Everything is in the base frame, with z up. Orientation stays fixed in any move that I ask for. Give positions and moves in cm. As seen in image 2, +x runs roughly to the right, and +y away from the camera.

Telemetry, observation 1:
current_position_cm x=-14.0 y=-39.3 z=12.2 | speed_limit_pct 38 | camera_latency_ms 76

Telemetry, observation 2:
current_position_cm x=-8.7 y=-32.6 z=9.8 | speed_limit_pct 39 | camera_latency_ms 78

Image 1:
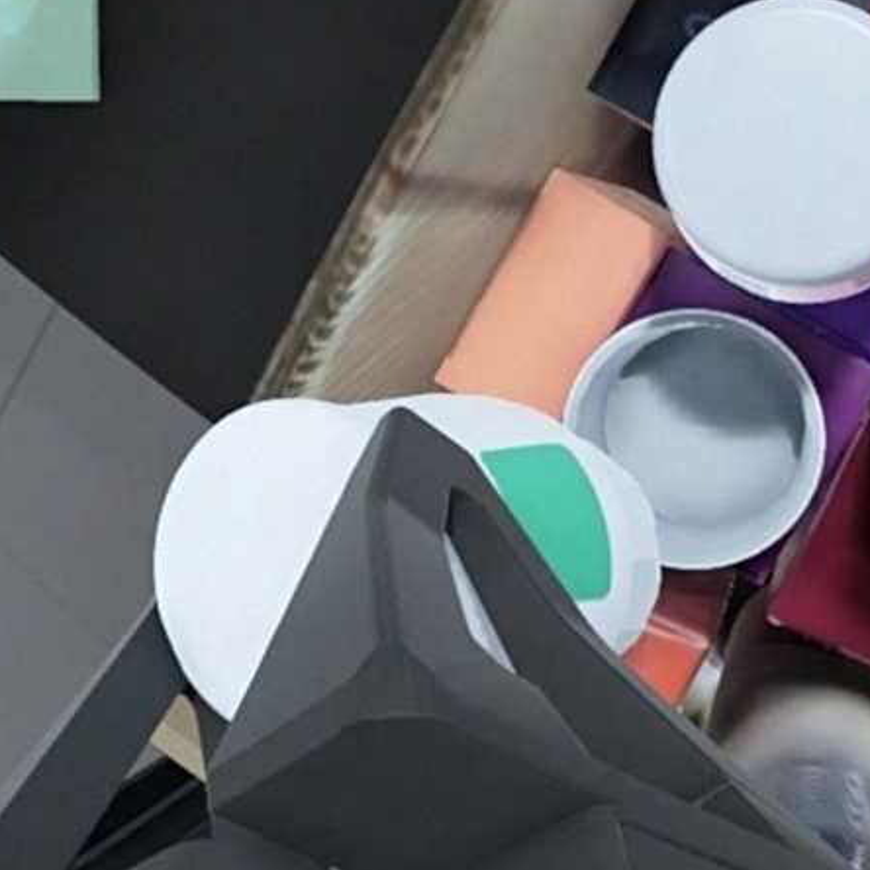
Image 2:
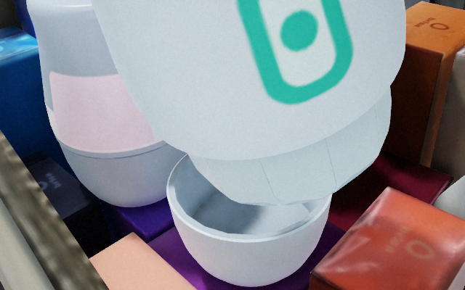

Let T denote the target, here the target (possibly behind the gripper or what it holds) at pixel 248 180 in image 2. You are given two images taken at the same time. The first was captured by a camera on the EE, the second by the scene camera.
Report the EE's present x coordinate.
-8.7

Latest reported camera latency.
78 ms

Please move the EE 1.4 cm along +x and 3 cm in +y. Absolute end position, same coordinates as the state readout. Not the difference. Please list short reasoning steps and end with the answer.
Now at x=-8.7 y=-32.6 z=9.8
Move by x=1.4 y=3.0 z=0.0
x: -8.7 + 1.4 = -7.3
y: -32.6 + 3.0 = -29.6
z: 9.8 + 0.0 = 9.8
Answer: x=-7.3 y=-29.6 z=9.8

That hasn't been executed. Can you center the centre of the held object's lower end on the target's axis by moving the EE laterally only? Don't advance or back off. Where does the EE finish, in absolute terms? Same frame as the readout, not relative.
x=-9.8 y=-30.1 z=9.8
